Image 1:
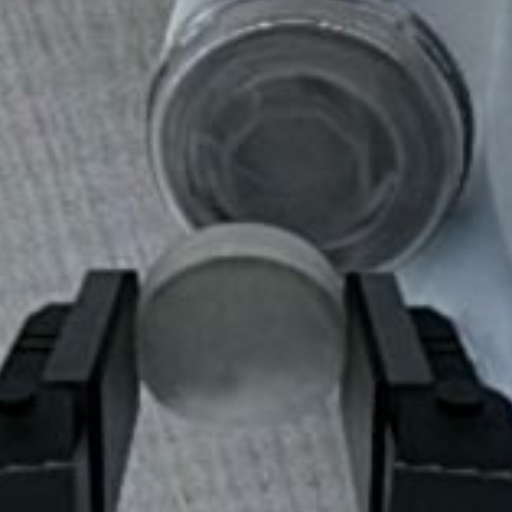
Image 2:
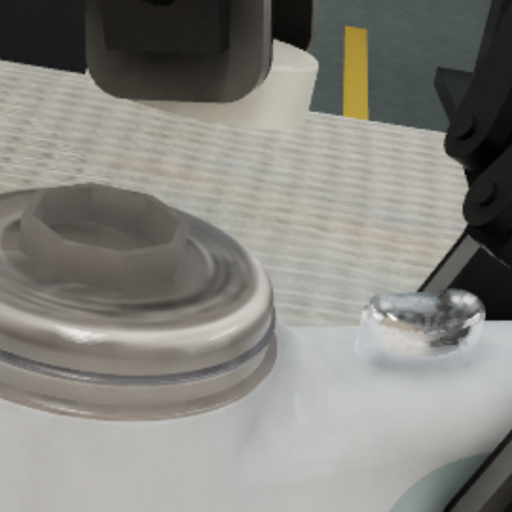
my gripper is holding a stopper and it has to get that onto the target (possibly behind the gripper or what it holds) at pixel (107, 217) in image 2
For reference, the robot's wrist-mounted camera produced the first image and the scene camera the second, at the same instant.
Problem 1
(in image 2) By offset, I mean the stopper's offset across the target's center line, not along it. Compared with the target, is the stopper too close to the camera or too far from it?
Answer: Too close
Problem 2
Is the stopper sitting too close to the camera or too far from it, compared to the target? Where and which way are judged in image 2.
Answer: Too close
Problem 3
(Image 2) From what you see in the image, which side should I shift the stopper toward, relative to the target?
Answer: The left
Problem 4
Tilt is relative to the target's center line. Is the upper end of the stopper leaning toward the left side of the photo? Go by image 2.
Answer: No
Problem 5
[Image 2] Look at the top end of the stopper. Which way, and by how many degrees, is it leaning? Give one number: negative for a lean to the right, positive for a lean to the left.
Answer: -3°
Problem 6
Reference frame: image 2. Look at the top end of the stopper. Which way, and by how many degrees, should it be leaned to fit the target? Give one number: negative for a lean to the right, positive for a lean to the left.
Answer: +3°
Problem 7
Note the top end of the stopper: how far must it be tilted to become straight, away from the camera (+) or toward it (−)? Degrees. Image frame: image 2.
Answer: -9°
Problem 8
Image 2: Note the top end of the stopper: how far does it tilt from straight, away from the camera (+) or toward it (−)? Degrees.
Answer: 9°
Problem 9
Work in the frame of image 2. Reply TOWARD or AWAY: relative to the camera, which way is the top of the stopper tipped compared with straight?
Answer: AWAY
